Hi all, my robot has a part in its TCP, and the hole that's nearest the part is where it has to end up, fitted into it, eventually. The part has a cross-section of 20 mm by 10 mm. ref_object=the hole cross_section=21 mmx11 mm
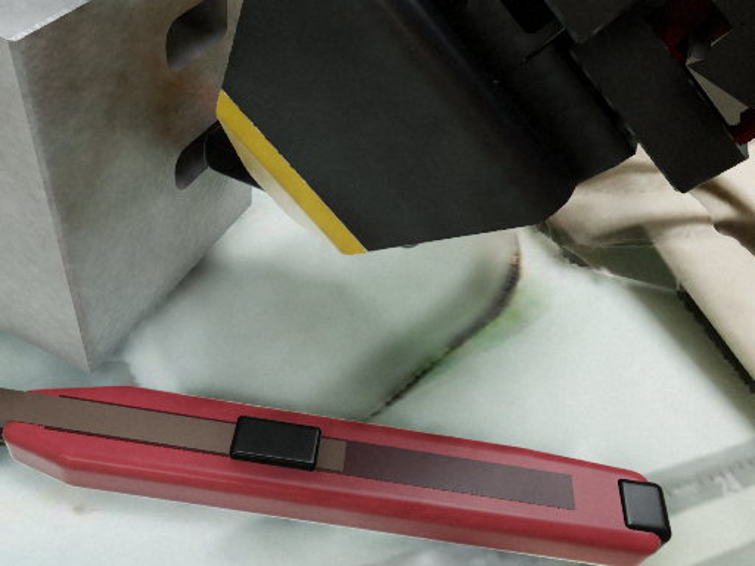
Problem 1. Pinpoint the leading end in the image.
(221, 132)
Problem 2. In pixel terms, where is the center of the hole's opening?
(202, 153)
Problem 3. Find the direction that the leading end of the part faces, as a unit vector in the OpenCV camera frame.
[-0.91, -0.39, 0.17]
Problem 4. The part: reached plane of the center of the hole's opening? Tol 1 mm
yes
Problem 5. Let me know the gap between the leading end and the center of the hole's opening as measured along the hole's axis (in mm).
0.1
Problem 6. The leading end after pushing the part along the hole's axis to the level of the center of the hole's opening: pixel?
(221, 132)
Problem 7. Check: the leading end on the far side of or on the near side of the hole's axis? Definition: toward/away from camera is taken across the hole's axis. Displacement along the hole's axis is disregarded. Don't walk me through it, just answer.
far side
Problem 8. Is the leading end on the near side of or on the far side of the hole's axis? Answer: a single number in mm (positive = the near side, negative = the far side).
-5.1
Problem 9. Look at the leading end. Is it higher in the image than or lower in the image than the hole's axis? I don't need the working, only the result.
higher
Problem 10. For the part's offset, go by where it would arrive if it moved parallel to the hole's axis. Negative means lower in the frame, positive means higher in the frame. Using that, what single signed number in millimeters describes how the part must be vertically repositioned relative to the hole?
-6.0 mm
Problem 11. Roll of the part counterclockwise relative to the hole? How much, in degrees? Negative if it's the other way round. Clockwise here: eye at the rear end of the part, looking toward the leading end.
-4
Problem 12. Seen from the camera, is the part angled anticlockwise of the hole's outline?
No
